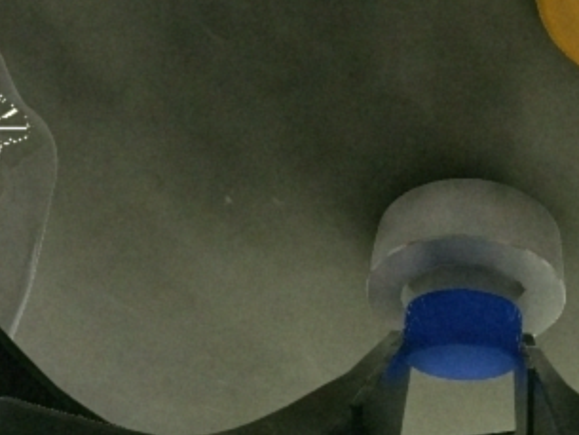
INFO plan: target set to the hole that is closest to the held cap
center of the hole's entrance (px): (465, 303)
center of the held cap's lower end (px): (463, 316)
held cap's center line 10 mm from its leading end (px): (461, 351)
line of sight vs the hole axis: 56°
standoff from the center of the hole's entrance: 4.6 mm
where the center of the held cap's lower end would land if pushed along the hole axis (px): (464, 302)
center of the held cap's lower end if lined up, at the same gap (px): (464, 317)
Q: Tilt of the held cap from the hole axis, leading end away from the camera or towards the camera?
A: towards
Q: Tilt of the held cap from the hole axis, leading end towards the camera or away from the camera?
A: towards
